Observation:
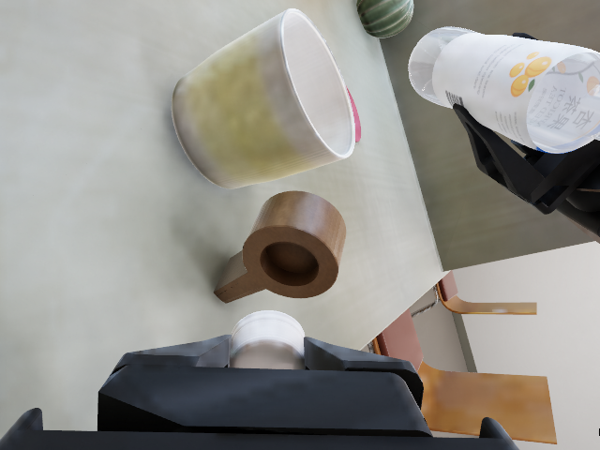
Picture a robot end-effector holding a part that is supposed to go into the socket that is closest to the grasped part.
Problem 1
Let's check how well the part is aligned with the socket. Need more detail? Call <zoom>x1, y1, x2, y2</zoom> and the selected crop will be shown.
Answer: <zoom>110, 160, 400, 450</zoom>
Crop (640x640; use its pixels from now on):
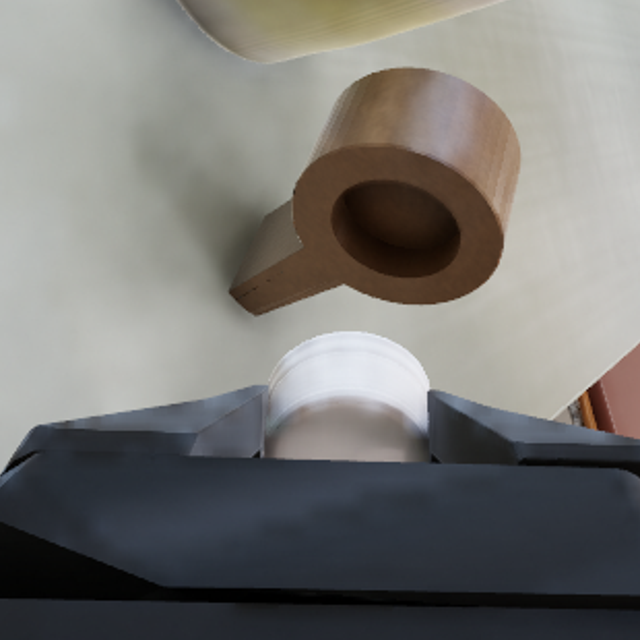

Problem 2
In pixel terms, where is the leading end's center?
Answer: (348, 397)

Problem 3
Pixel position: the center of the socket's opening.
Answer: (395, 230)

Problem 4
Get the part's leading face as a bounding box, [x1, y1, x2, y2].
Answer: [266, 330, 430, 460]

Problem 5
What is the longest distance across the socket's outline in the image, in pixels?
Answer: 133

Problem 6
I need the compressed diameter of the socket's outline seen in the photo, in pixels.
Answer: 93

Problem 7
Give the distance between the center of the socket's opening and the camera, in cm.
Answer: 24.1 cm

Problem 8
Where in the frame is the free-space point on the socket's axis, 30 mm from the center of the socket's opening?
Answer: (363, 324)

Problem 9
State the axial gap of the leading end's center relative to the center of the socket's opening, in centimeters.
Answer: 5.58

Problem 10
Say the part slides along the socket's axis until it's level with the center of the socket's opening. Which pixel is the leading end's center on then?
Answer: (412, 204)

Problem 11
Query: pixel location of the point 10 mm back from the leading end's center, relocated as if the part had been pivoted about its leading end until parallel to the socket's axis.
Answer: (334, 441)

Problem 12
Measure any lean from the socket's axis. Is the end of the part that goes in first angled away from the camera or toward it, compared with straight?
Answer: away

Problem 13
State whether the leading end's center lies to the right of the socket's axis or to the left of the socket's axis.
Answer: right

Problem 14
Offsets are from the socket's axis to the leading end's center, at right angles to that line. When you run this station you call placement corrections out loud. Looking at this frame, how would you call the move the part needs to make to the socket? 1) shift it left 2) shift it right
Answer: 1

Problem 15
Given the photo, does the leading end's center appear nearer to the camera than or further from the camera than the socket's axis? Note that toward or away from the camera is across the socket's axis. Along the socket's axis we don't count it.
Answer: nearer

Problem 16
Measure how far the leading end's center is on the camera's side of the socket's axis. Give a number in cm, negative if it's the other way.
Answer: 1.01
